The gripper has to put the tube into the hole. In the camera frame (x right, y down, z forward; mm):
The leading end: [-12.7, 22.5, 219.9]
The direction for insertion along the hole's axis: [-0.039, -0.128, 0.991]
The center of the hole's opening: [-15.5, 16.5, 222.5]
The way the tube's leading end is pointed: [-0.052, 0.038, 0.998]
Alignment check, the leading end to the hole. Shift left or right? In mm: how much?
2.7 mm left
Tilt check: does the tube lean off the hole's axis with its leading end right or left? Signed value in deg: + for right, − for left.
-1
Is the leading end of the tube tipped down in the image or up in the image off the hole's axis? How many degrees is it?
10 deg down
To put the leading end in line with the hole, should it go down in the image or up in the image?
Up
